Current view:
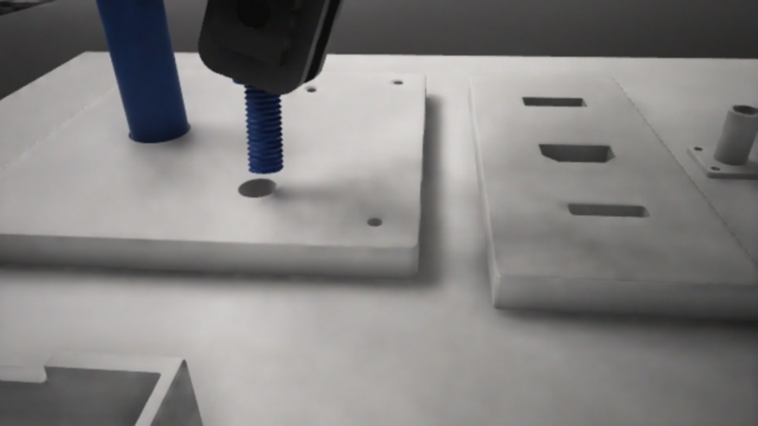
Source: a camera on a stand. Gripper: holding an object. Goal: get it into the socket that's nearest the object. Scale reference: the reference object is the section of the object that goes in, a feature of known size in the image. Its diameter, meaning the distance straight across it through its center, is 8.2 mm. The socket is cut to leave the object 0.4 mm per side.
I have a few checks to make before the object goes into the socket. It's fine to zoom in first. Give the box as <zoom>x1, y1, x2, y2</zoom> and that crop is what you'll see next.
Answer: <zoom>200, 80, 370, 250</zoom>
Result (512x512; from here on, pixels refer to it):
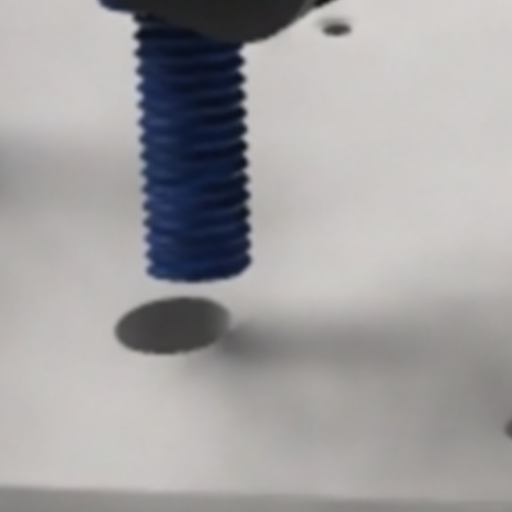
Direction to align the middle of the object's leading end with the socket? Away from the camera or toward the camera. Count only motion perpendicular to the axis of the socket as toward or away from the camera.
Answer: away
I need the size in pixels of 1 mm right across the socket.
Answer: 12.7
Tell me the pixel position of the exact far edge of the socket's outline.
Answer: (171, 297)
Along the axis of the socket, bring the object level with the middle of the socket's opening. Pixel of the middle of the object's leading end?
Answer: (206, 325)
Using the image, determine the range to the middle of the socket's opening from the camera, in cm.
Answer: 14.4 cm
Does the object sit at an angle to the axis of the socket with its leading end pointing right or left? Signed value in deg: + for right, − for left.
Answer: -5
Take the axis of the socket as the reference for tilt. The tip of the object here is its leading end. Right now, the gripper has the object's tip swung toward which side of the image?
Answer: Left
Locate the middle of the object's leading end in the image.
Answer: (199, 269)
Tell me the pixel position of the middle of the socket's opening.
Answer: (174, 324)
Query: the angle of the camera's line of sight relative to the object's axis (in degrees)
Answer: 75°
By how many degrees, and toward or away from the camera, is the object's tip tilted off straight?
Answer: 12 degrees, toward the camera.
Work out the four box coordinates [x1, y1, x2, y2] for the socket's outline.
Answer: [116, 297, 231, 352]
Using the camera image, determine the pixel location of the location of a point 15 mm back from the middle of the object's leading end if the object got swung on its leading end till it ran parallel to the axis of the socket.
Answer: (175, 89)
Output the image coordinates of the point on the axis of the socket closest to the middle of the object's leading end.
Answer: (166, 268)
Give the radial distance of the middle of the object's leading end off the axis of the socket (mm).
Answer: 3 mm
